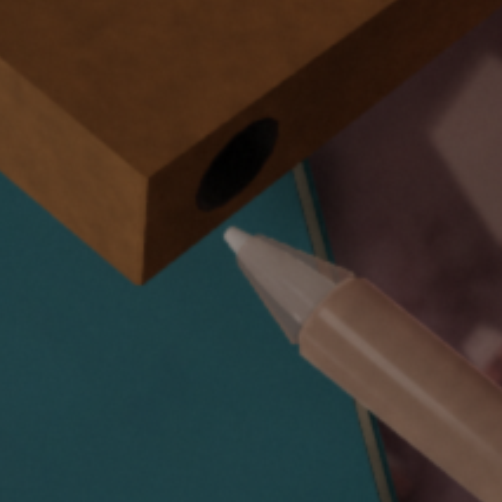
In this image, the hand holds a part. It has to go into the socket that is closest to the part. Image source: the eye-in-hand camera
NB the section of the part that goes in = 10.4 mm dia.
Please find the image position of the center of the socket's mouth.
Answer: (238, 165)
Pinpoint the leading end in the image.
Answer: (228, 231)
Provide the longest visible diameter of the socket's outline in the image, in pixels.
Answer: 104
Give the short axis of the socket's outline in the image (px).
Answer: 38
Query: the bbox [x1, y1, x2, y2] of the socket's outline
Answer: [200, 123, 274, 206]
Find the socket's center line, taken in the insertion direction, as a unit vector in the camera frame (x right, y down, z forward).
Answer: [-0.77, -0.63, 0.08]
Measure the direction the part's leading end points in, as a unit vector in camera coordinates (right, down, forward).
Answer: [-0.78, -0.62, 0.07]
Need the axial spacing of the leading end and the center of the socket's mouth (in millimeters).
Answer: 7
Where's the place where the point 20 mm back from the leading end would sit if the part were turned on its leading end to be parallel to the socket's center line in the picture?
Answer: (372, 351)
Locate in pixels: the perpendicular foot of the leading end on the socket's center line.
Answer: (283, 202)
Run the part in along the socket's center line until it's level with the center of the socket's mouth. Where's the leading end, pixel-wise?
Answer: (180, 192)
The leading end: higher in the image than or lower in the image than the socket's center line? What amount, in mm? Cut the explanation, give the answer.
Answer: 6 mm lower
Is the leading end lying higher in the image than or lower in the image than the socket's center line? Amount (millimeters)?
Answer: 6 mm lower
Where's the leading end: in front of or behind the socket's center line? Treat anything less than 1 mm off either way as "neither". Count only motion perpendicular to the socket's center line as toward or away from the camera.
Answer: in front
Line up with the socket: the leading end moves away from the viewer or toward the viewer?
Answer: away
